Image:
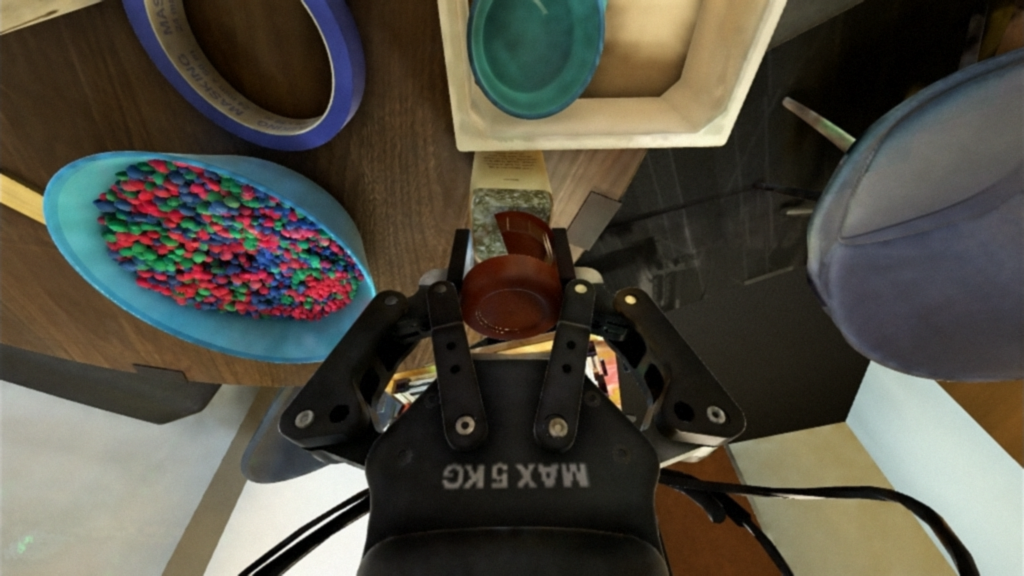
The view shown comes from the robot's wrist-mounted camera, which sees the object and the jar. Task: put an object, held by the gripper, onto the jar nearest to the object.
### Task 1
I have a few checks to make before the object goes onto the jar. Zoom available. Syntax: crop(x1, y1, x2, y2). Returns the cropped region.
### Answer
crop(440, 210, 590, 360)
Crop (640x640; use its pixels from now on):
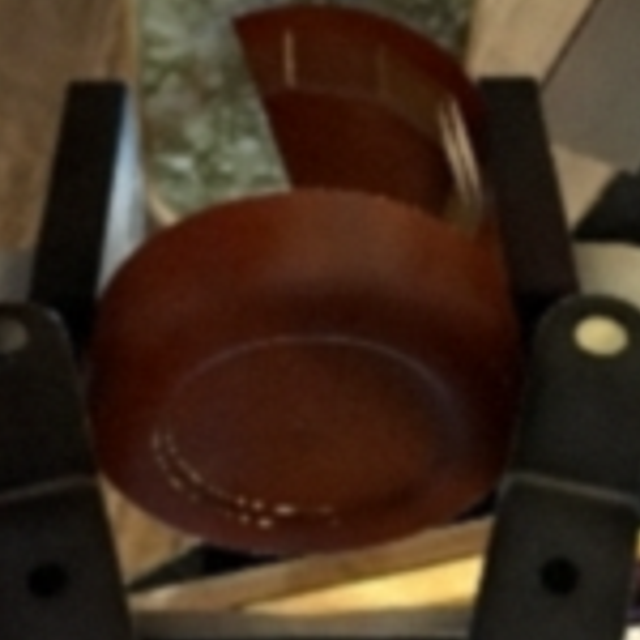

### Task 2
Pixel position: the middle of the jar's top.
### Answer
(305, 226)

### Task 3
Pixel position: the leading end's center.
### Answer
(305, 345)

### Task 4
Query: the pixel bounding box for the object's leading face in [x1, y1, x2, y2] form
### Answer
[91, 187, 518, 472]

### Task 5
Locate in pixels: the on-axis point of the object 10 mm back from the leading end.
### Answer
(306, 420)

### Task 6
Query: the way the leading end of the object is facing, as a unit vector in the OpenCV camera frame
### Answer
[-0.01, -0.74, 0.67]

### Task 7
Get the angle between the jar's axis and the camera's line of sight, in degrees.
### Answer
40 degrees

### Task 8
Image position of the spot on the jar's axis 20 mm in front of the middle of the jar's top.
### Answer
(309, 356)

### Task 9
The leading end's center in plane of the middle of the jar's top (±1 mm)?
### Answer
No

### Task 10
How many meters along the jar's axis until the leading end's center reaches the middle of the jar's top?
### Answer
0.0140 m

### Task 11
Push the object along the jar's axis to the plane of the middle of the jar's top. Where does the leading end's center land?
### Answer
(303, 256)

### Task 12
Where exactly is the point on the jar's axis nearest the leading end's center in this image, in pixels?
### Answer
(307, 315)

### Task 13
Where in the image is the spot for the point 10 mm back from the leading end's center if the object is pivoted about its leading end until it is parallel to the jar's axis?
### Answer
(307, 416)

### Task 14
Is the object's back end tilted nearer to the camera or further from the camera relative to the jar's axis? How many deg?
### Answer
Further, 3 degrees

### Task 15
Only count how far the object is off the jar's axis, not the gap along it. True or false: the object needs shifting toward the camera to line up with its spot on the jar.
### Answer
True

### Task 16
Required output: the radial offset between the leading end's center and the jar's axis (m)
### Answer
0.0045 m
